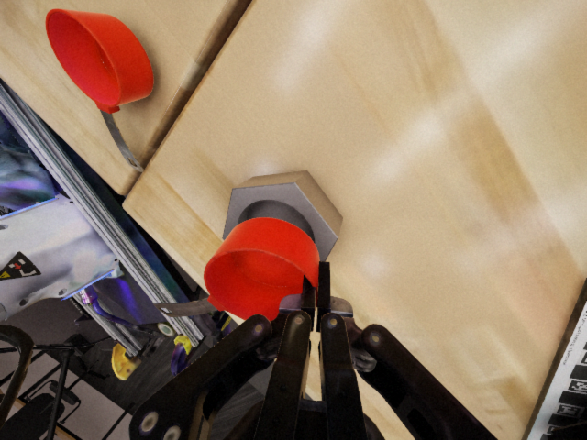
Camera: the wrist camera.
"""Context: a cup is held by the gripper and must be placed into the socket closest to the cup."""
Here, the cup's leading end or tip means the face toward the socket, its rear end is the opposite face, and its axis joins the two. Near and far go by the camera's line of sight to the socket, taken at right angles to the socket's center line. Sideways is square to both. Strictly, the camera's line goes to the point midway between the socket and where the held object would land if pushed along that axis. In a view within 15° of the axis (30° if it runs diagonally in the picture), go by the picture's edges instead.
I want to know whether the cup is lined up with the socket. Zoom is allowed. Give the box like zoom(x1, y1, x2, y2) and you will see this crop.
zoom(220, 150, 390, 320)
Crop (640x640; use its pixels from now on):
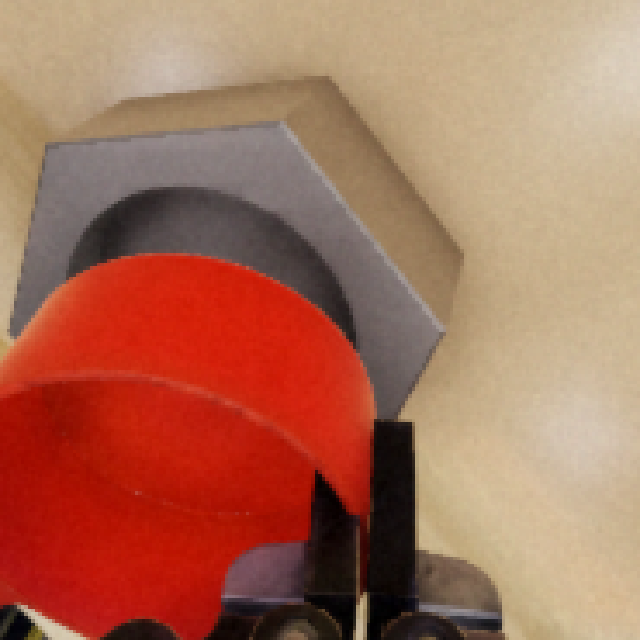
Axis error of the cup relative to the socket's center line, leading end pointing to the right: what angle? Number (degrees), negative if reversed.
-11
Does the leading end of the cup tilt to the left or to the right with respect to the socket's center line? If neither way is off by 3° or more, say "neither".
left
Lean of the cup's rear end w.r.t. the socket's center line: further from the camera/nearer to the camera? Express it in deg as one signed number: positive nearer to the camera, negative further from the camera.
-3
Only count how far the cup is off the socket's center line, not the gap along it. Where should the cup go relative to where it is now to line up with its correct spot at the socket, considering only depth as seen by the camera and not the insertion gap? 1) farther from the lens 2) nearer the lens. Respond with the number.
1
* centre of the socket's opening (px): [204, 333]
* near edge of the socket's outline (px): [282, 220]
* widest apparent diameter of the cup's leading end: 349 px
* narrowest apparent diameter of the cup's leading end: 248 px
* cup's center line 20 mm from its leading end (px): [172, 470]
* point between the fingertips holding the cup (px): [364, 458]
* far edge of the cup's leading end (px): [132, 484]
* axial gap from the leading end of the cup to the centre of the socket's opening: 26.6 mm
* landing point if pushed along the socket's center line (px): [243, 328]
